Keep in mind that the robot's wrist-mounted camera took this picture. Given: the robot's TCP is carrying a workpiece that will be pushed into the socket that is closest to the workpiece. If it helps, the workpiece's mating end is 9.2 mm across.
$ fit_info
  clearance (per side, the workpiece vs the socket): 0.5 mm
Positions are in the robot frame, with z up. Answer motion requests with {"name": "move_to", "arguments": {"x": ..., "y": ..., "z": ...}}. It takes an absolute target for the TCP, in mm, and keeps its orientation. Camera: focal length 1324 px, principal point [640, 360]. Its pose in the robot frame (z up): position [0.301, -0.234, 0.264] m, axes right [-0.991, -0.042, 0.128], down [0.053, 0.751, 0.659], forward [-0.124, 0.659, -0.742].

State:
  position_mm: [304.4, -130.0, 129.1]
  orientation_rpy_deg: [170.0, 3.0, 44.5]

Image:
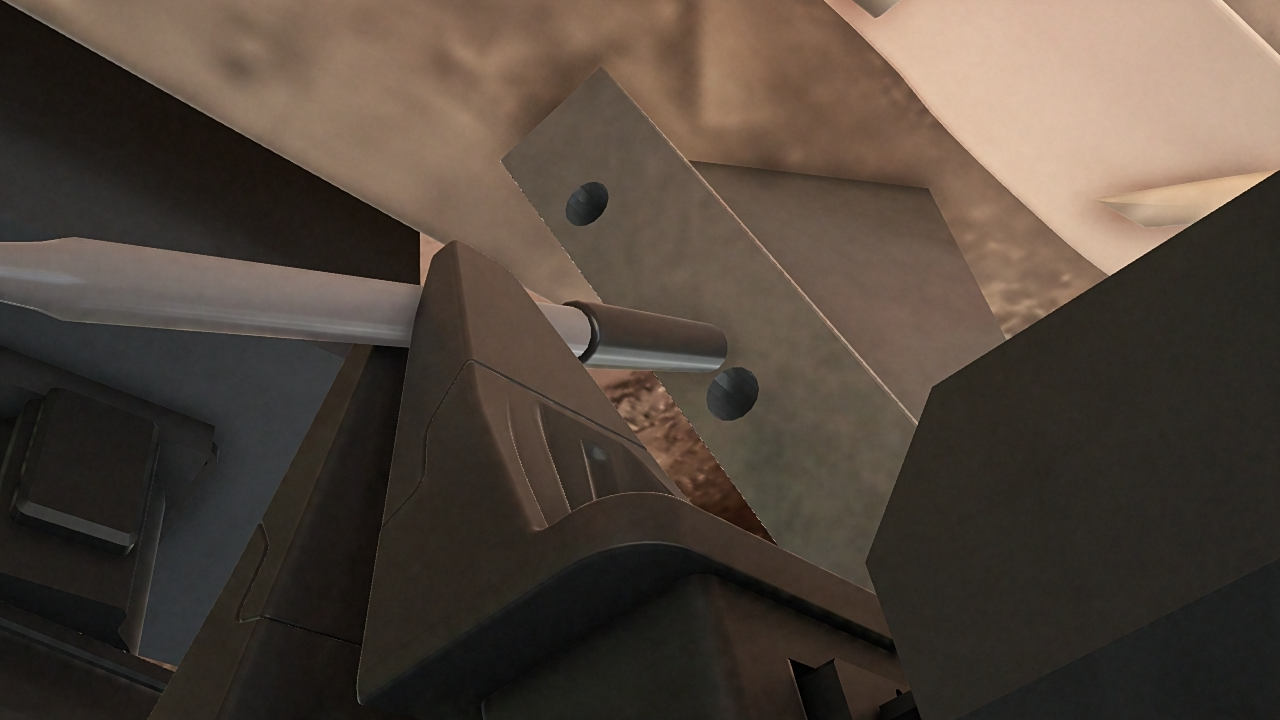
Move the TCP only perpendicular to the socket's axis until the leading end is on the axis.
{"name": "move_to", "arguments": {"x": 306.4, "y": -128.0, "z": 131.0}}

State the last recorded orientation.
[170.0, 3.0, 44.5]

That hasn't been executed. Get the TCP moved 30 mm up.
{"name": "move_to", "arguments": {"x": 304.4, "y": -130.0, "z": 159.1}}
